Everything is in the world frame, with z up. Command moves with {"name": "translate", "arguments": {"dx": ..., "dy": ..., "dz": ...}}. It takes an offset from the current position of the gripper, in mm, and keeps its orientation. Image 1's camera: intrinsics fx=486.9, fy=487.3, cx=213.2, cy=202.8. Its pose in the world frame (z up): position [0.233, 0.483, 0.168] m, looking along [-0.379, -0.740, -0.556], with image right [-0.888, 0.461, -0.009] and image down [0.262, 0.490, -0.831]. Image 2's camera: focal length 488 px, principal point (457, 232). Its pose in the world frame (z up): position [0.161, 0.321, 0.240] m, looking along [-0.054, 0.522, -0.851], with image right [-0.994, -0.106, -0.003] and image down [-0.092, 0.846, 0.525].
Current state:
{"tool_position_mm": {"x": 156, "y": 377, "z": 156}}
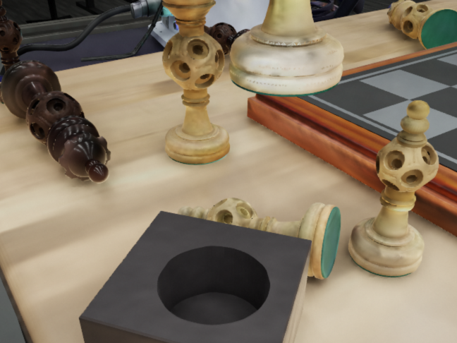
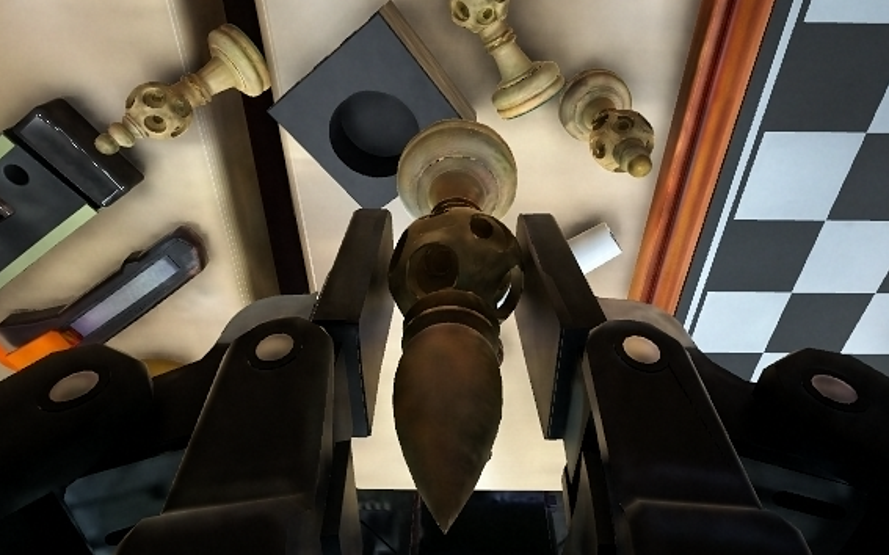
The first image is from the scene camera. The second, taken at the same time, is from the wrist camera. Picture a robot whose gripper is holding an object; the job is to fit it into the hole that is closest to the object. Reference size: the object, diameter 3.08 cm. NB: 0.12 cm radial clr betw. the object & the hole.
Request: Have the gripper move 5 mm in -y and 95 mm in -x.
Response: {"name": "translate", "arguments": {"dx": -95, "dy": -5, "dz": 0}}
